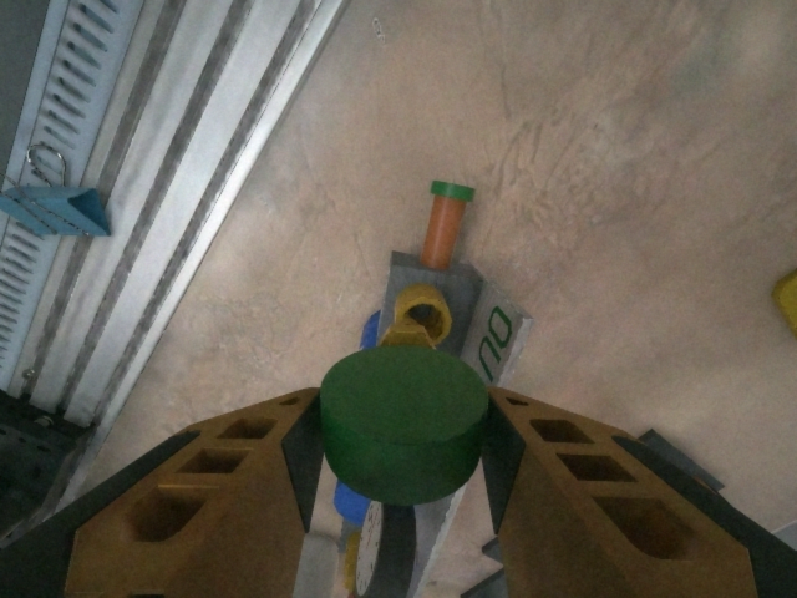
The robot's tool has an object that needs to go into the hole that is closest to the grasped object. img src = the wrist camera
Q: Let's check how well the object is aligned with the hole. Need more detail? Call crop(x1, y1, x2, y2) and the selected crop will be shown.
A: crop(310, 270, 470, 430)
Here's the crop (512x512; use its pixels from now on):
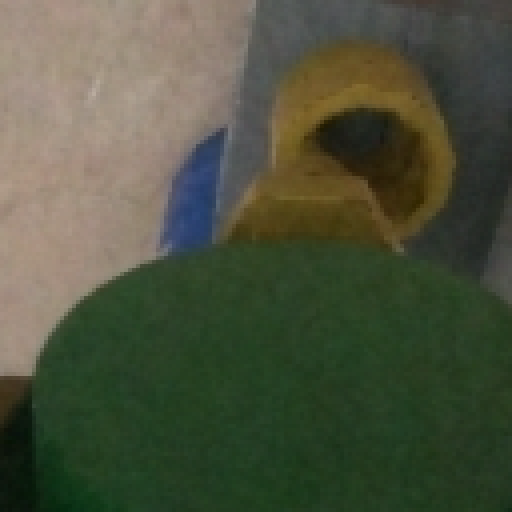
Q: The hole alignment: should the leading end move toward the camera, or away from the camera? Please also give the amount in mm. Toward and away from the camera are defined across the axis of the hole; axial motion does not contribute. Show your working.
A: Leading end at (311, 193), hole at (363, 171)
Gap along the axis ≈ 3.9 mm
Pushed straight in, it lands at (310, 181)
Its miss has a component of 3.0 px away from the camera
Scale that way ≈ 5.5 px/mm
Offset = 3.0 / 5.5 = 0.5 mm
Final answer: Toward, 0.5 mm
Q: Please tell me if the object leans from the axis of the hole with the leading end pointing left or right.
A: Right
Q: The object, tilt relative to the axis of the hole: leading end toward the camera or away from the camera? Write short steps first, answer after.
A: Leading end at (311, 193)
50 mm back along its center line: (301, 382)
If it were straight, that would be at (331, 417)
The difference has a component of 36.6 px toward the camera
At about 7.52 px/mm, that's 36.6 / 7.52 = 4.9 mm
Its tail end leans asin(4.9 / 50) = 6° that way, so its leading end points away from the camera
Final answer: Away
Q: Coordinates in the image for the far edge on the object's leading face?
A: (317, 234)
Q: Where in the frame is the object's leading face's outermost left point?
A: (265, 199)
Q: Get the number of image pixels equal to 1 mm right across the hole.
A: 6.2
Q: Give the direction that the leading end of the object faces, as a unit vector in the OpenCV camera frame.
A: [0.05, -0.29, 0.95]
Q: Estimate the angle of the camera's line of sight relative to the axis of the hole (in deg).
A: 28°
